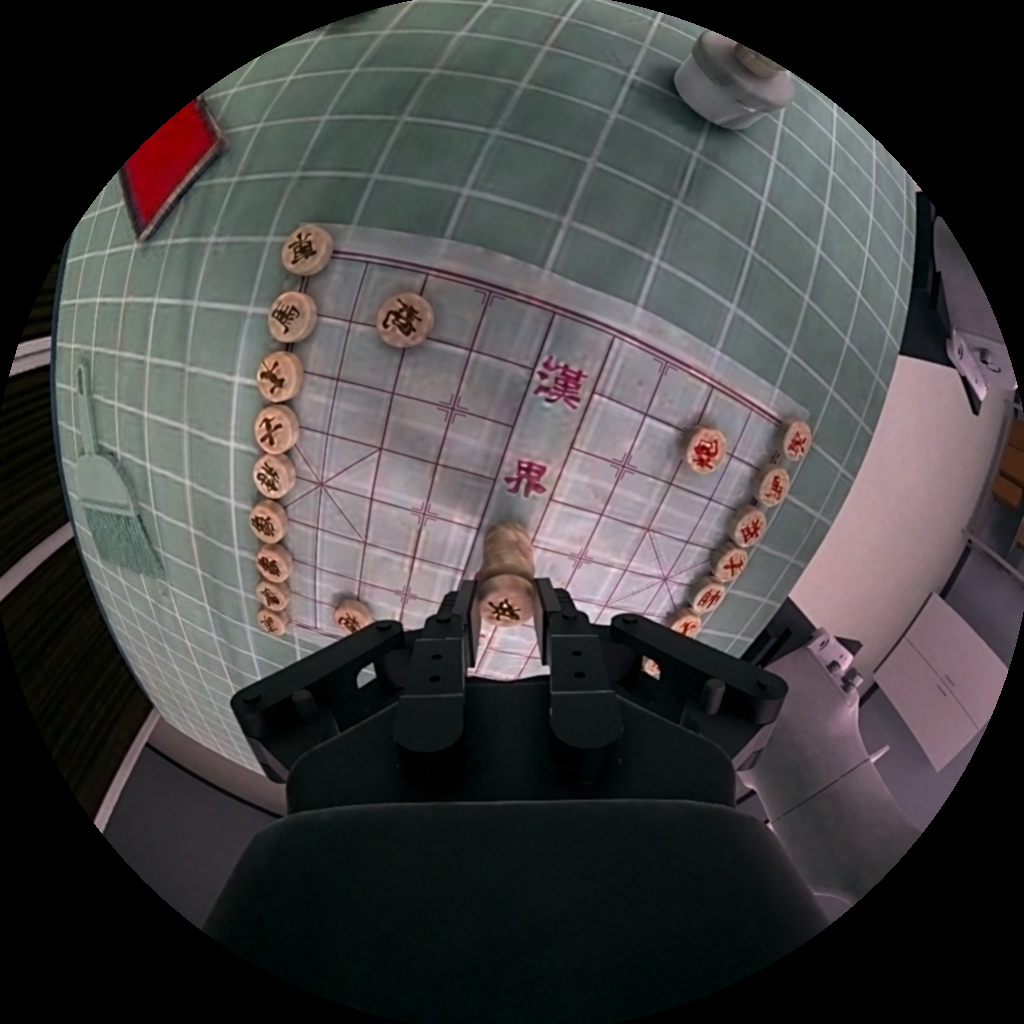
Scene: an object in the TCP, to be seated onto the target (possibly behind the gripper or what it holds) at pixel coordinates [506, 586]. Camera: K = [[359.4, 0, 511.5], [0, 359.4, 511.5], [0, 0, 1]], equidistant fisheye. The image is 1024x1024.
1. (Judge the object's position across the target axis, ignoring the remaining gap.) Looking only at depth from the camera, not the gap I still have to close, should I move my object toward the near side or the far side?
Toward the near side.
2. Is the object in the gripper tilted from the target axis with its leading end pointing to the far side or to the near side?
near side
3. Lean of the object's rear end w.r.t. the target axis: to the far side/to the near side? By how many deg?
far side, 8 degrees
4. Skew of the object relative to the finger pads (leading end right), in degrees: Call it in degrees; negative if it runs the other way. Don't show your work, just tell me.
0
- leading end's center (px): (506, 593)
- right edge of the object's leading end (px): (534, 592)
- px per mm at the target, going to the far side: 1.8
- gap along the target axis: 2.1 mm
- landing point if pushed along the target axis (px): (506, 590)
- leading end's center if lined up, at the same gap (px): (506, 589)
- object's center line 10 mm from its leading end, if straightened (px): (506, 608)
